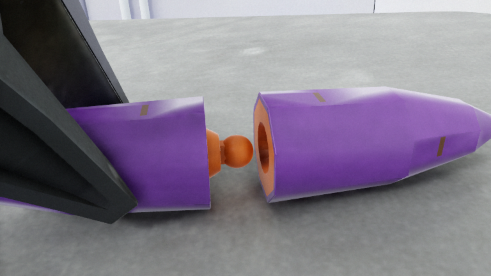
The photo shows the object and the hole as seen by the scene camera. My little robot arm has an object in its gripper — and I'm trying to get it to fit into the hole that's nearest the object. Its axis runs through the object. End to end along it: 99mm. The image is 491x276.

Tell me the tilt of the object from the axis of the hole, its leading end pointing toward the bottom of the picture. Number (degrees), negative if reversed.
3

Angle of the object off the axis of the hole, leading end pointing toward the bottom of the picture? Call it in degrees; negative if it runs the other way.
3

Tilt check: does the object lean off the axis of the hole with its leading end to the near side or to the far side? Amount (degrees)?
near side, 2°
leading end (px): [253, 150]
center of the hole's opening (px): [263, 148]
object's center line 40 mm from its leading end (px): [128, 158]
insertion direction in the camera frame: [0.98, -0.11, 0.14]
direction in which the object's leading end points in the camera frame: [0.99, -0.06, 0.10]
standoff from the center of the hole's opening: 0.3 cm
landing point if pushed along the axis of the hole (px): [263, 149]
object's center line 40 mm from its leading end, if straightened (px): [127, 164]
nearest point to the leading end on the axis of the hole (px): [253, 149]
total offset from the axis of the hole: 0.0 cm
